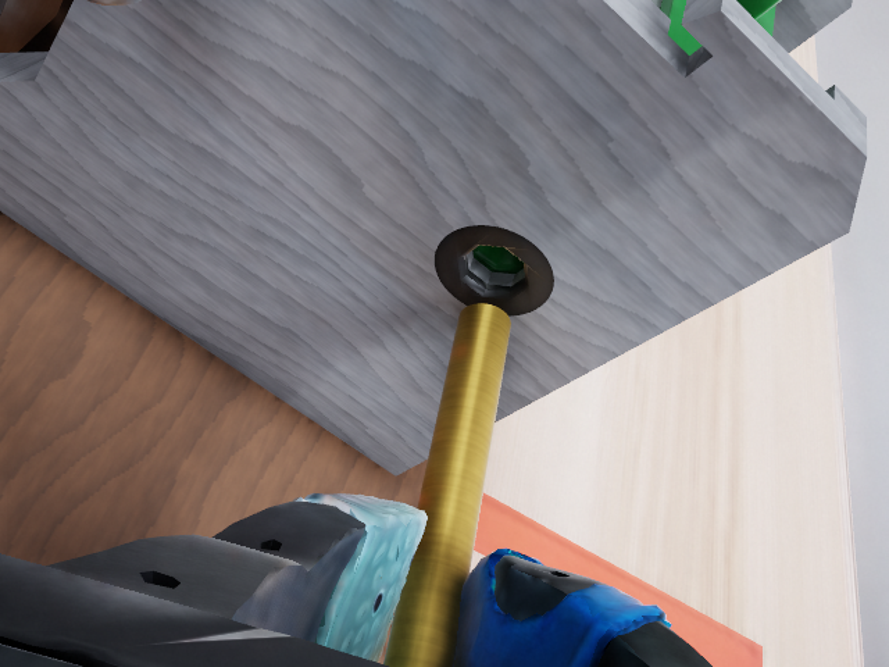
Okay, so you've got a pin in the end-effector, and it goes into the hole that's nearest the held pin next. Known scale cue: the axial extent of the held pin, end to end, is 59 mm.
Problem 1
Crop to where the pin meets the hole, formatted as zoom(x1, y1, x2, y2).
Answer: zoom(240, 180, 560, 500)
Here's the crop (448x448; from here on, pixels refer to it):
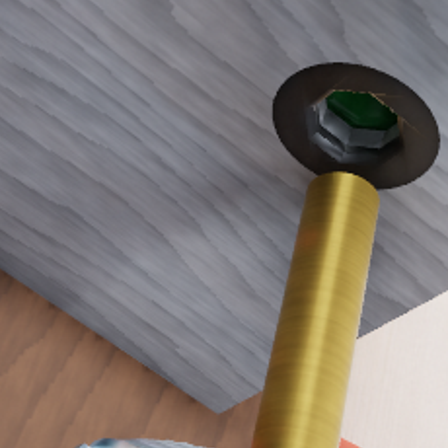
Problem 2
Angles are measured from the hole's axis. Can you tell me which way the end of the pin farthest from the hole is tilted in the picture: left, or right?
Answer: Right
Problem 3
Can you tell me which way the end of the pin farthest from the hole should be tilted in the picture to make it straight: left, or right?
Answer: Left
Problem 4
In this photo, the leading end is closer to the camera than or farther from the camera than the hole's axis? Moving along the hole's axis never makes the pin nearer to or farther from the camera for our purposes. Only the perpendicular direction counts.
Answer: farther
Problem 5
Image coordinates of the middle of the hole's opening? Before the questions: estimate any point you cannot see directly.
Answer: (355, 128)
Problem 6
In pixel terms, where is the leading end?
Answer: (343, 193)
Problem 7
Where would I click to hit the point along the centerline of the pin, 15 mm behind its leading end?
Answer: (322, 303)
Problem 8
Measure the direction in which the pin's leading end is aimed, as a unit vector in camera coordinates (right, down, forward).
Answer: [0.17, -0.74, 0.65]
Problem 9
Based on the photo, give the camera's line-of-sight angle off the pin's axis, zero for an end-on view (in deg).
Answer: 48
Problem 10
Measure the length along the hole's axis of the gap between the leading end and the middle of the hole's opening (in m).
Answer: 0.0022
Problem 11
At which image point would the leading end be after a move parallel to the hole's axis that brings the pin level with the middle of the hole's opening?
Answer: (348, 179)
